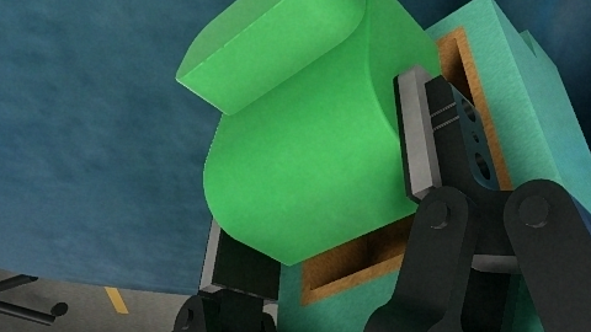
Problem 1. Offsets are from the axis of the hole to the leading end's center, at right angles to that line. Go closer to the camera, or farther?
Closer.
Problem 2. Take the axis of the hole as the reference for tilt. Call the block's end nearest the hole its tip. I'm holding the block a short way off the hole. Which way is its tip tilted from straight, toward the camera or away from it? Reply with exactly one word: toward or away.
toward
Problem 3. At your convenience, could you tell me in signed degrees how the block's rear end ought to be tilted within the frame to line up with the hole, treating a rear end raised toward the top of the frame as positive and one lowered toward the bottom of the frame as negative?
-4°
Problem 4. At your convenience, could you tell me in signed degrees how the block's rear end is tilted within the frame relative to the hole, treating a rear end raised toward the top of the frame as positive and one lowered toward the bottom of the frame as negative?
+4°
